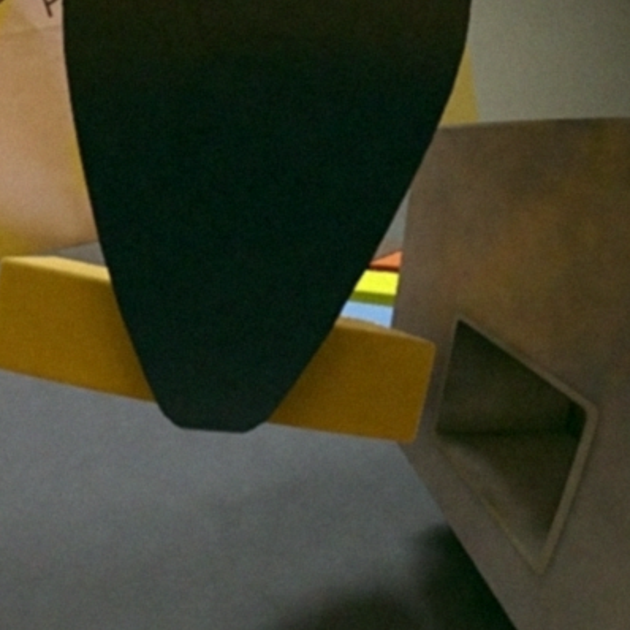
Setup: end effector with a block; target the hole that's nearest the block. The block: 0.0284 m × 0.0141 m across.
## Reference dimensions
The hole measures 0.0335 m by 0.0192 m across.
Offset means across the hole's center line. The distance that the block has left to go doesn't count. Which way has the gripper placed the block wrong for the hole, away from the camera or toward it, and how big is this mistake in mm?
Away from the camera, 20 mm.

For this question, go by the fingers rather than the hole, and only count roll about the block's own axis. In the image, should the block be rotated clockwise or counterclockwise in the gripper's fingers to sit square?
clockwise

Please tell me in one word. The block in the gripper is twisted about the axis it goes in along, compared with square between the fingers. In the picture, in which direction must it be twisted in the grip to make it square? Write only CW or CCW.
CW

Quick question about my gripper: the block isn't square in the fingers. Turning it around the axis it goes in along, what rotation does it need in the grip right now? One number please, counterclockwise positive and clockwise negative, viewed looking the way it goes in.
-14°

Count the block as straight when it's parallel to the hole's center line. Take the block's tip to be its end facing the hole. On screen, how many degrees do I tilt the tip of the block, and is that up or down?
7°, up

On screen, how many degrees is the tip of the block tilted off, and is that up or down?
7°, down

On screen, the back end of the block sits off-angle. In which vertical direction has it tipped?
Up

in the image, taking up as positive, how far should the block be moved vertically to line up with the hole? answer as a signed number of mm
-7 mm

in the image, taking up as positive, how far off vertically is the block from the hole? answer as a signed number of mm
+7 mm

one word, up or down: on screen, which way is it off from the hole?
up

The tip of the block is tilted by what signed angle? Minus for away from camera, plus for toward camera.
-2°

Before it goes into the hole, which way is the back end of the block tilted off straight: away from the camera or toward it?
The back end is tilted 2° toward the camera.

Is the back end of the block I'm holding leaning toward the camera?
Yes.

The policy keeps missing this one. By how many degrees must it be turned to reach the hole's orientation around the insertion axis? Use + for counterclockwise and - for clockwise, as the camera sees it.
-11°

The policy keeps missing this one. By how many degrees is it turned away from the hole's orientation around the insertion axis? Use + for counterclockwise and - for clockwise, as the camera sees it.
11°

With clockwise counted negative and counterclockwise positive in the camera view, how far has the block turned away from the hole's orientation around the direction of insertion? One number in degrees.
+11°
